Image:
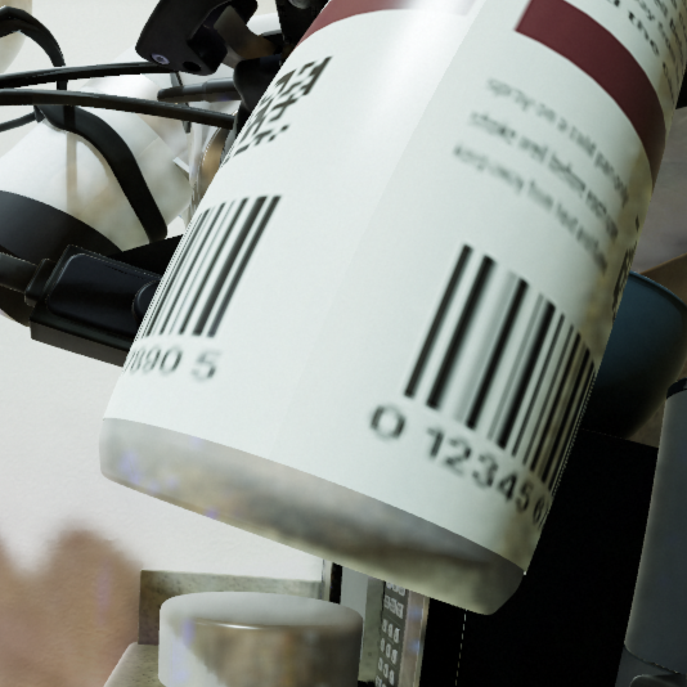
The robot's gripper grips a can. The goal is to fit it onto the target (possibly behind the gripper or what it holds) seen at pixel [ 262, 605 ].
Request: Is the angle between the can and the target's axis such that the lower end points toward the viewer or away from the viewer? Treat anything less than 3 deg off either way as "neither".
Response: neither
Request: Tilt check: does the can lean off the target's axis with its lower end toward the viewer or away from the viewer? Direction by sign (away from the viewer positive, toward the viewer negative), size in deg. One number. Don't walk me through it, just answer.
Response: -1.2
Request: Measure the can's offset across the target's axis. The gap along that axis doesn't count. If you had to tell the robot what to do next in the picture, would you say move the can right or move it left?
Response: I'd say move it left.
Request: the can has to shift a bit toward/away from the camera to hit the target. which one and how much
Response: away, 3.5 mm
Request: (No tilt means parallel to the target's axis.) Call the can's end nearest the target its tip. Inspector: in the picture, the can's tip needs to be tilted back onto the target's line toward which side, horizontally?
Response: Right
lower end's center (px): [297, 542]
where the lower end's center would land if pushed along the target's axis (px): [291, 611]
